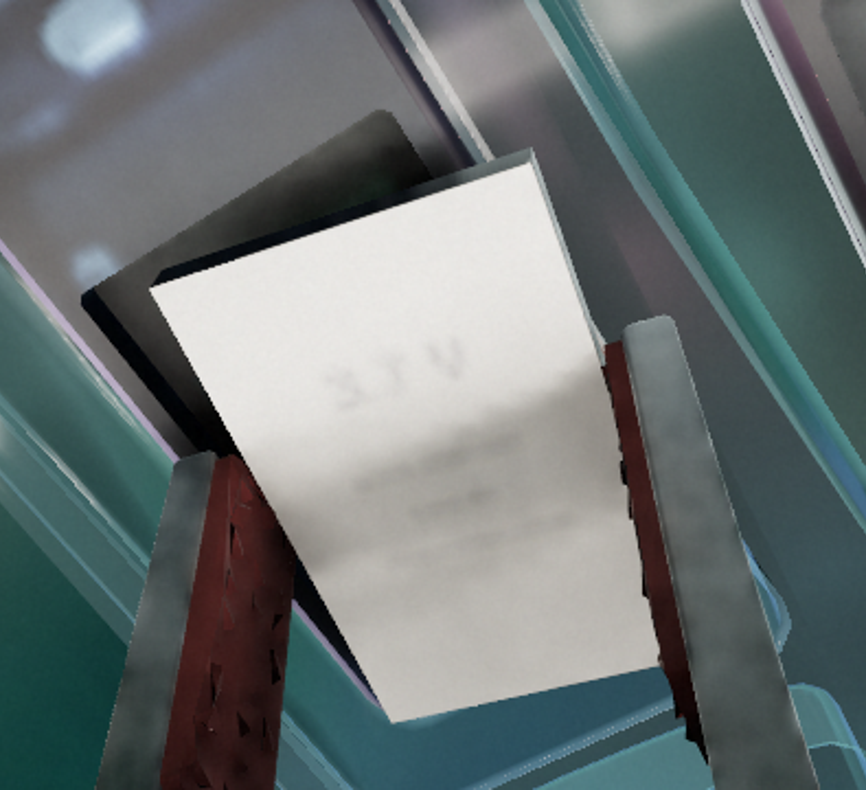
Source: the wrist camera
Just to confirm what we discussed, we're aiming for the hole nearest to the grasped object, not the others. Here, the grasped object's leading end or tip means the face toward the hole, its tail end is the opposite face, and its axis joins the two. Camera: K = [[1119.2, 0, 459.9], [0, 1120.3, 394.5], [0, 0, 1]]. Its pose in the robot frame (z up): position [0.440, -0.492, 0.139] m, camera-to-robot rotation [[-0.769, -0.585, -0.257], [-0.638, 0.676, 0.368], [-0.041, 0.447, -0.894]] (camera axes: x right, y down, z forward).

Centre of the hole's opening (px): (392, 439)
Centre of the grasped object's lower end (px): (452, 465)
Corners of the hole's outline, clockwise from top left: (71, 296), (387, 99), (682, 569), (395, 699)
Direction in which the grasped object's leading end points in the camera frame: [0.06, -0.52, 0.85]
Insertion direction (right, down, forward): [0.04, -0.45, 0.89]
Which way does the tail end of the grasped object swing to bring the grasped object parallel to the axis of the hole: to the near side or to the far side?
Near side
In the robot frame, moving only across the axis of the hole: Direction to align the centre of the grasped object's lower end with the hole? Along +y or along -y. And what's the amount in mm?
5.1 mm +y
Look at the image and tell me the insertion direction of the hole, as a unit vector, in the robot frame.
[0.00, 0.00, -1.00]
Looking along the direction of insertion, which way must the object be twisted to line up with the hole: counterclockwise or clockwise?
counterclockwise
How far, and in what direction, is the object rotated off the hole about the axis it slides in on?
12 degrees clockwise
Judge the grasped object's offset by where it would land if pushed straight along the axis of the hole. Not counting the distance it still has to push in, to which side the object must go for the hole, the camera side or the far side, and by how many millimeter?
To the far side, 1.3 mm.
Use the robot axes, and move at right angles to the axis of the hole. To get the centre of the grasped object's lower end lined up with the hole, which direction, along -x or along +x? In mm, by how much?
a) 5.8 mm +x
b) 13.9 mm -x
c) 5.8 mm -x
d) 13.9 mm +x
a
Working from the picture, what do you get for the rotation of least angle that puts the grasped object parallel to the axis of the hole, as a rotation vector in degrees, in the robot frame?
[5, 2, 0]
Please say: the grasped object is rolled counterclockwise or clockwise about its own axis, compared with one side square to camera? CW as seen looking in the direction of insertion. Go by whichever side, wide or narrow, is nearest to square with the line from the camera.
Counterclockwise
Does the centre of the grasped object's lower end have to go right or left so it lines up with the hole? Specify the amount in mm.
7.6 mm left
